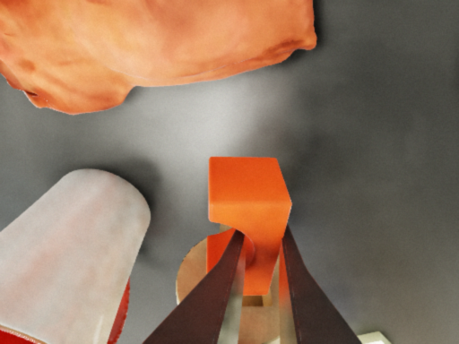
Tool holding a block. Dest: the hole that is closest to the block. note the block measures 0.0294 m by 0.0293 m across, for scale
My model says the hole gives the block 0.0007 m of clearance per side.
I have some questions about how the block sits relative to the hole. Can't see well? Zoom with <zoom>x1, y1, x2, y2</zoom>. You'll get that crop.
<zoom>80, 94, 330, 344</zoom>
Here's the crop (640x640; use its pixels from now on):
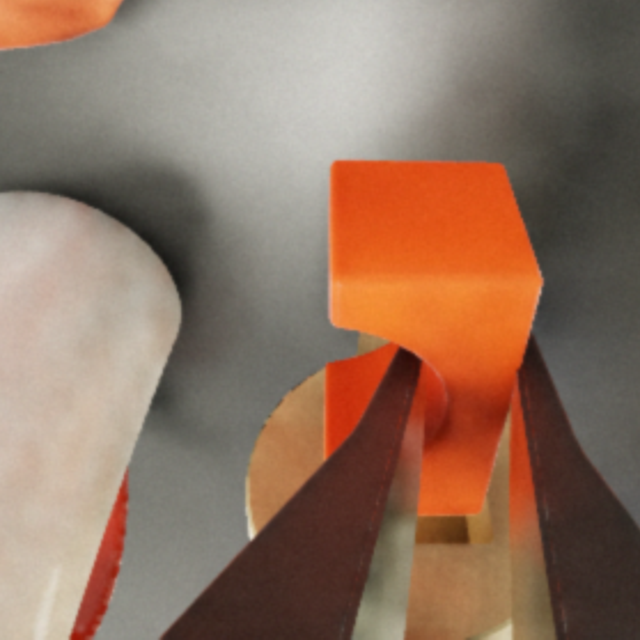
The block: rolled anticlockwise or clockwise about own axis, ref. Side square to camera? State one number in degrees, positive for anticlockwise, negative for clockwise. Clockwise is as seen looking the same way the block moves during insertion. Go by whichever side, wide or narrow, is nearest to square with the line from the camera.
11
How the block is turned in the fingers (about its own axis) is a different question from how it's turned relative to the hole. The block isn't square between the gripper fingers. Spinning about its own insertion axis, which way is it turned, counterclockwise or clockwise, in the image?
counterclockwise
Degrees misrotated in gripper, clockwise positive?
-11°
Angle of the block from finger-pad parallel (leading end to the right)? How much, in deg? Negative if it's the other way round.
-6
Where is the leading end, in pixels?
(397, 449)
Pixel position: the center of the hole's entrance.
(410, 472)
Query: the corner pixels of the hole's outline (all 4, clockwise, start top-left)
(337, 411), (472, 410), (494, 543), (335, 545)
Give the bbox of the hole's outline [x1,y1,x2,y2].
[335, 410, 494, 545]
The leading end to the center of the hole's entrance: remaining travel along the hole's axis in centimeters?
0.91 cm
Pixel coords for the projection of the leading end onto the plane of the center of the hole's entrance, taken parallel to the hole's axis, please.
(395, 475)
